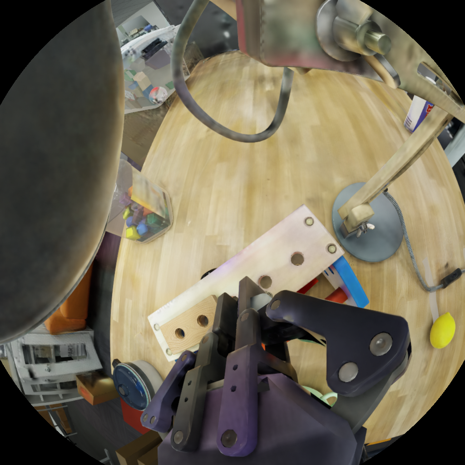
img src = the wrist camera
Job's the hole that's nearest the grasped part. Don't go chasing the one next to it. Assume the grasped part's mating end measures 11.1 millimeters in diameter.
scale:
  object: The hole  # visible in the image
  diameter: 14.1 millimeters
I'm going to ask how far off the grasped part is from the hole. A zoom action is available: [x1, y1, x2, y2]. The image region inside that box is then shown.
[230, 240, 330, 340]
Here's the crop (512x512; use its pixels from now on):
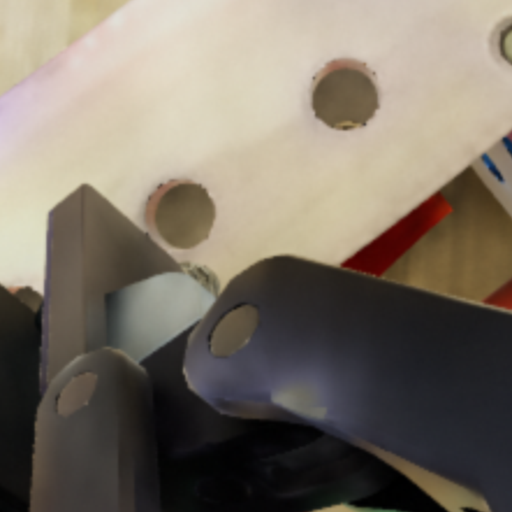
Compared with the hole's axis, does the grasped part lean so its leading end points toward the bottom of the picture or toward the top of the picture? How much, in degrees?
Can't tell exactly from this view: probably between 18° up and 41° down. A closer look or another angle would help.
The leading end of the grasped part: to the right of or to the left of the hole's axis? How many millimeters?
right, 4.9 mm
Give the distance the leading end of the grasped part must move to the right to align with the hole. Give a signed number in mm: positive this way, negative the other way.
-4.9
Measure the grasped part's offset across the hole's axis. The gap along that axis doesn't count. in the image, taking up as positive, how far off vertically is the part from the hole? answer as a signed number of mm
-14.2 mm
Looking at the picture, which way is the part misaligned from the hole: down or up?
Down
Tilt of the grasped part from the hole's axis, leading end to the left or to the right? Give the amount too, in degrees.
Can't tell exactly from this view: probably between 34° left and 24° right. A closer look or another angle would help.
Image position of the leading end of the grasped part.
(200, 286)
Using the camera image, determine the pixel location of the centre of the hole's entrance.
(179, 214)
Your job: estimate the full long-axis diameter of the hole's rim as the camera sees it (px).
71 px
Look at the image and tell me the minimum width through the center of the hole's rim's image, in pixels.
68 px
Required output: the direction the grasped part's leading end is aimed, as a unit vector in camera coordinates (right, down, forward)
[0.48, 0.19, 0.86]
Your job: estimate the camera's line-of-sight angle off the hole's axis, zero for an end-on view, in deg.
10°
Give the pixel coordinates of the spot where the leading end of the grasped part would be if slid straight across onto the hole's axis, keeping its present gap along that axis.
(173, 214)
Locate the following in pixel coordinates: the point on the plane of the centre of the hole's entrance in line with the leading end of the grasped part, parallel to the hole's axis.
(205, 284)
